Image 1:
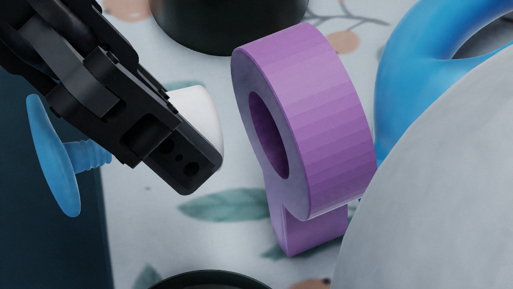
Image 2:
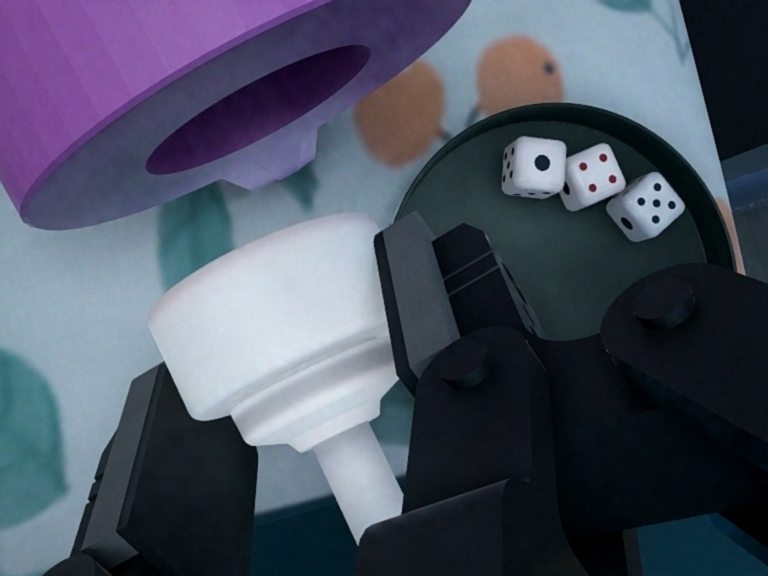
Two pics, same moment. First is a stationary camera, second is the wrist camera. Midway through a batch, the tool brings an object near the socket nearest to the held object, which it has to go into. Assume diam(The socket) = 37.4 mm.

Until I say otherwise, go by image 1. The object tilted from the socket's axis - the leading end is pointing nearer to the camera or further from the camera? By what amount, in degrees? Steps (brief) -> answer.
If it were straight, the object would be seen about 79° from end-on
It's seen about 72° from end-on
Its tail end leans 79 - 72 = 7° nearer to the camera, so its leading end points further from the camera
=> further, 7 deg

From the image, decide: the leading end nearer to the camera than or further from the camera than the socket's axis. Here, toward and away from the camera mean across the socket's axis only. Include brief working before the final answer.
Image 1: leading end at (208, 128), socket at (268, 135)
Image 2: leading end at (262, 271), socket at (260, 112)
Let g be the gap along the axis, d the offset away from image 1's camera, and s the offset downward in image 1
s ≈ -11.5 mm
In image 1 it looks 21.1 mm out along the axis: 0.97 g + 0.23 d = 21.1
In image 2 it looks -10.6 mm across the axis (right is positive): -0.64 d + 0.76 s = -10.6
Solving: g = 21.1 mm, d = 2.9 mm
=> further

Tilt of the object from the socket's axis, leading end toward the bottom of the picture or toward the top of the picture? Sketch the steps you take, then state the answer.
Leading end at (208, 128)
50 mm back along its center line: (87, 155)
If it were straight, that would be at (90, 175)
The difference has a component of 19.5 px toward the top of the picture
At about 2.59 px/mm, that's 19.5 / 2.59 = 7.5 mm
Its tail end leans asin(7.5 / 50) = 9° that way, so its leading end points toward the bottom of the picture
=> down
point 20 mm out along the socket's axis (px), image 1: (222, 153)
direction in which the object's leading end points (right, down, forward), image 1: [0.92, -0.21, 0.33]
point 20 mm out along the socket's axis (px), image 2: (325, 231)
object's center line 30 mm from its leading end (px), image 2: (354, 462)
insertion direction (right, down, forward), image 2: [-0.48, -0.88, -0.02]
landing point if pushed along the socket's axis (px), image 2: (191, 141)
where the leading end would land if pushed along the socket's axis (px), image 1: (256, 109)
